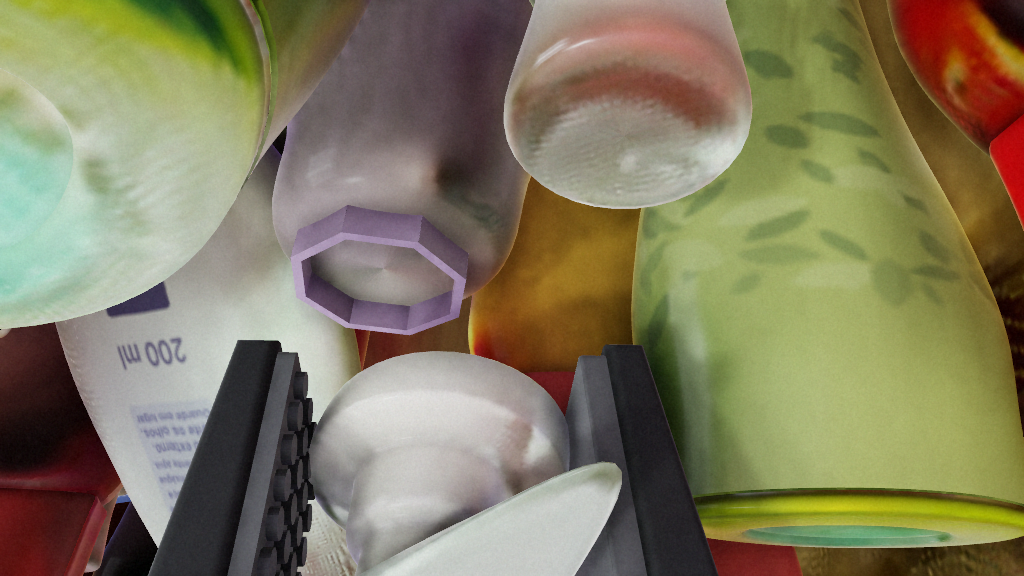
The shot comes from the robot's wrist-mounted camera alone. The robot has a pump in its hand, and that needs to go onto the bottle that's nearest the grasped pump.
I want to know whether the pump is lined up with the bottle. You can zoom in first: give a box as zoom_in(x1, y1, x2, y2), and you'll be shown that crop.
zoom_in(290, 26, 840, 576)
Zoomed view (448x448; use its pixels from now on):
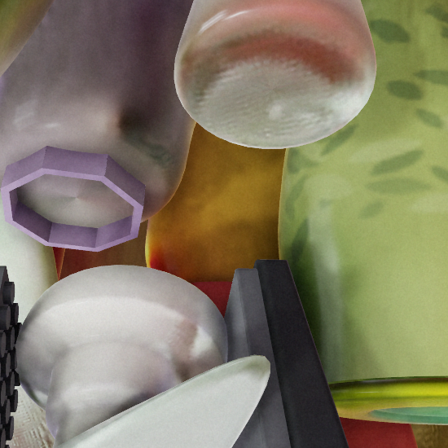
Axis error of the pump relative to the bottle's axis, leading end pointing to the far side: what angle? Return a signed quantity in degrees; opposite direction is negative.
20.2
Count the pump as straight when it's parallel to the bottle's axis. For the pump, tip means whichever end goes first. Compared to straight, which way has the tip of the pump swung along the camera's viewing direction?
Away from the camera
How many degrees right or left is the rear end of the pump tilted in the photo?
1.7° left.
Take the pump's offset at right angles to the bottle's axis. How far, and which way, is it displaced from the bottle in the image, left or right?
12.0 mm right
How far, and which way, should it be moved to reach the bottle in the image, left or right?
12.0 mm left
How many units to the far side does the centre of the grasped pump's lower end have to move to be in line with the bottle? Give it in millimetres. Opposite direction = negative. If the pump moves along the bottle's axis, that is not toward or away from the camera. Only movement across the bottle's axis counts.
2.9
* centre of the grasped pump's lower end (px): (128, 336)
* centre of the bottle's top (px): (72, 213)
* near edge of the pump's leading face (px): (144, 261)
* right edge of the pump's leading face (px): (226, 349)
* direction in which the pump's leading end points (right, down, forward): [0.01, -0.58, 0.82]
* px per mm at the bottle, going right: 5.6
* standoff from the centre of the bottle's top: 23.3 mm
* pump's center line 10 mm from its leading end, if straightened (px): (122, 401)
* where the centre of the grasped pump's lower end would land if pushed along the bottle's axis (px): (140, 213)
